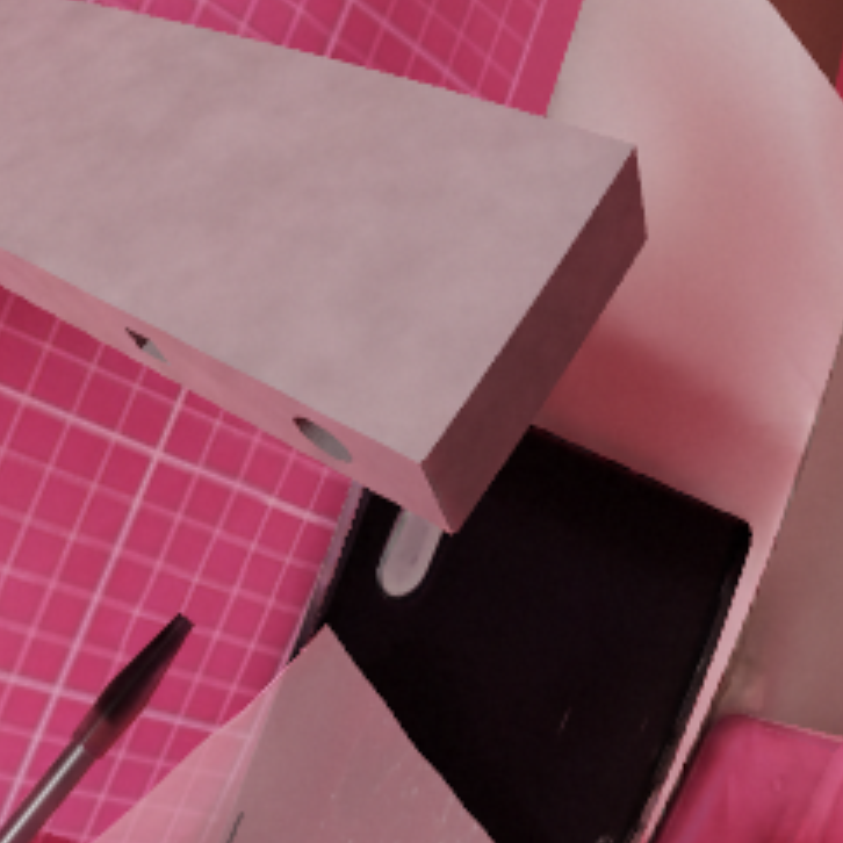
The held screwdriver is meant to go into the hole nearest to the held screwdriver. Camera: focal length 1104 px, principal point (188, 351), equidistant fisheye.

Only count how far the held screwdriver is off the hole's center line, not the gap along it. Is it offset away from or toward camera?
Away
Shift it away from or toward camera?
Toward
